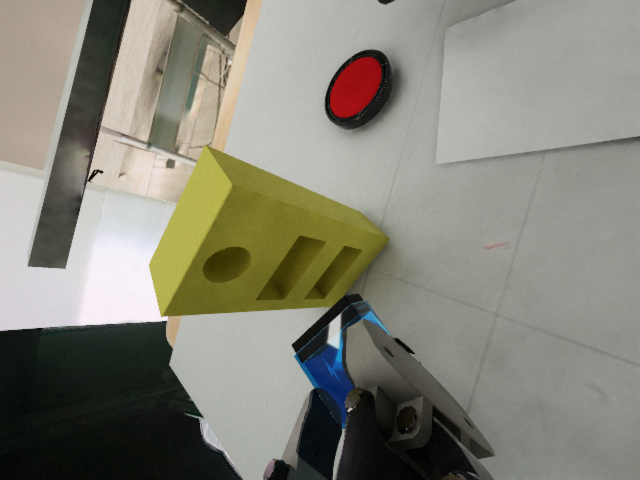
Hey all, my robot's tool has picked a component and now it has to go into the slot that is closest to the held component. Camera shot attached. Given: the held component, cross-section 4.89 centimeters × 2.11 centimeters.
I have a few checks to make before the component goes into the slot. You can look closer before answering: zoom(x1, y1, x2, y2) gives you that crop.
zoom(230, 200, 440, 410)
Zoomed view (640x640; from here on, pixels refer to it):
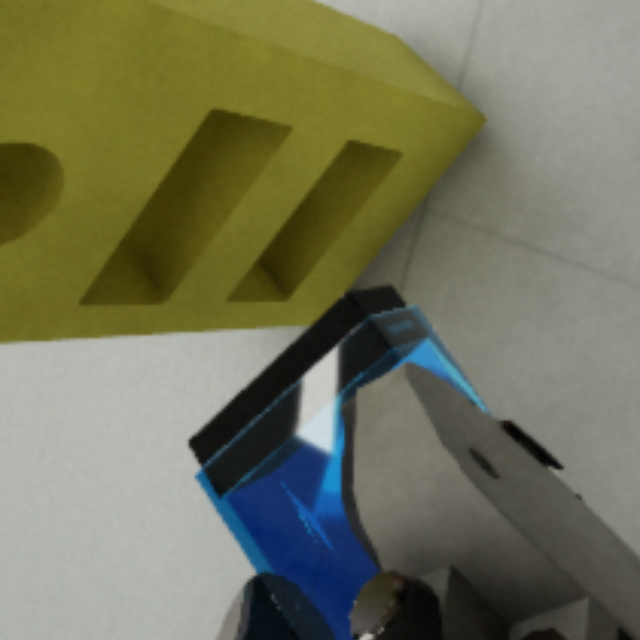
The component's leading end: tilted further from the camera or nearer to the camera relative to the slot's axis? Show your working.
If it were straight, the component would be seen about 68° from end-on
It's seen about 78° from end-on
Its tail end leans 78 - 68 = 10° further from the camera, so its leading end points nearer to the camera
Final answer: Nearer
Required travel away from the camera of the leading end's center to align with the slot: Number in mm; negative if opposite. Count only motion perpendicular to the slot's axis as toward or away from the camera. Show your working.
Leading end at (286, 360), slot at (186, 216)
Gap along the axis ≈ 32.9 mm
Pushed straight in, it lands at (203, 239)
Its miss has a component of 29.3 px further from the camera
Scale that way ≈ 2.6 px/mm
Offset = 29.3 / 2.6 = 11.3 mm
Final answer: -11.3
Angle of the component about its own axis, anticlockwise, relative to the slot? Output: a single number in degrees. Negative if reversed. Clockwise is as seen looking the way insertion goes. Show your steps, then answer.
Across its leading end, its midline runs from (212, 429) to (368, 284)
Matched to the slot, that would run from (215, 428) to (366, 284)
So it's rolled about 2° clockwise
Final answer: -2
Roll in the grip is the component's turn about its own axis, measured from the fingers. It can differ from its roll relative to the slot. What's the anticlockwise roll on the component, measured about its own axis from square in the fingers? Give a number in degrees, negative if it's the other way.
-2
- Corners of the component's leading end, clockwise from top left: (184, 440), (345, 288), (389, 280), (238, 419)
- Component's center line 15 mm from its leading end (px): (332, 429)
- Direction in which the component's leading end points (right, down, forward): [-0.55, -0.72, 0.43]
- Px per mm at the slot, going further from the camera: 2.7
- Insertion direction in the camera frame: [-0.53, -0.62, 0.58]
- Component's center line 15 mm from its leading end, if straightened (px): (331, 426)
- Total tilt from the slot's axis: 10 deg
